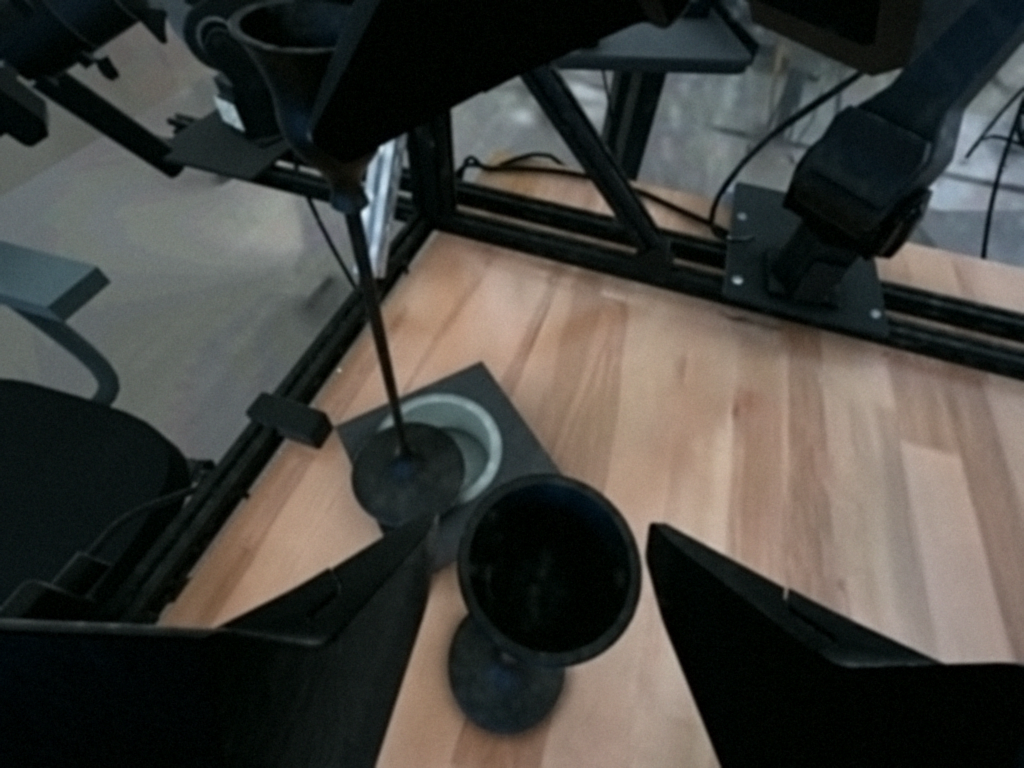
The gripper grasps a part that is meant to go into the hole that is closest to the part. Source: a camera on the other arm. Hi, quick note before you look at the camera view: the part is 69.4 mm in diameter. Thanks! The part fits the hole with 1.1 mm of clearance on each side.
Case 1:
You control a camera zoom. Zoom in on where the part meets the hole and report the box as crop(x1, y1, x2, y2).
crop(100, 170, 650, 720)
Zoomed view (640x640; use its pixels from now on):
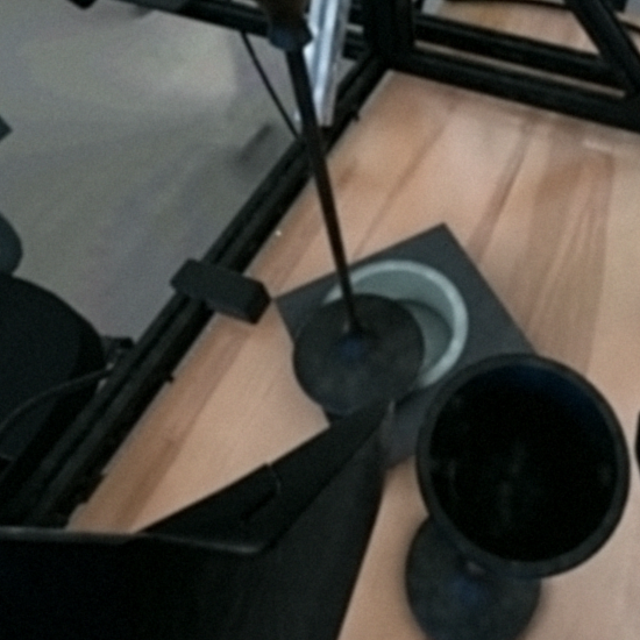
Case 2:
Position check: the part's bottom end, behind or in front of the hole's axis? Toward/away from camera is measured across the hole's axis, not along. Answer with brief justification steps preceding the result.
Leading end at (360, 351), hole at (392, 322)
Gap along the axis ≈ 4.5 mm
Pushed straight in, it lands at (361, 355)
Its miss has a component of 22.6 px toward the viewer
Scale that way ≈ 1.63 px/mm
Offset = 22.6 / 1.63 = 13.9 mm
Answer: In front
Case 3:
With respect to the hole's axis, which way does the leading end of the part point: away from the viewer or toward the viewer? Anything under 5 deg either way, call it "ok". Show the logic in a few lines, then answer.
If it were straight, the part would be seen about 26° from end-on
It's seen about 26° from end-on
Its back end leans 26 - 26 = 0°
Answer: ok
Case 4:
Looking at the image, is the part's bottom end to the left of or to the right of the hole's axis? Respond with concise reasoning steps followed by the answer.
Leading end at (360, 351), hole at (392, 322)
Gap along the axis ≈ 4.5 mm
Pushed straight in, it lands at (361, 355)
Its miss has a component of 37.7 px to the left
Scale that way ≈ 1.85 px/mm
Offset = 37.7 / 1.85 = 20.4 mm
Answer: Left
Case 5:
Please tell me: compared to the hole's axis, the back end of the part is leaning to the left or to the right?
Right
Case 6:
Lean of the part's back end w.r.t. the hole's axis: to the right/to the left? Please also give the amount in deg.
Right, 3 deg
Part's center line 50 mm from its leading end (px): (350, 304)
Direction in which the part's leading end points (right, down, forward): [-0.08, 0.59, 0.80]
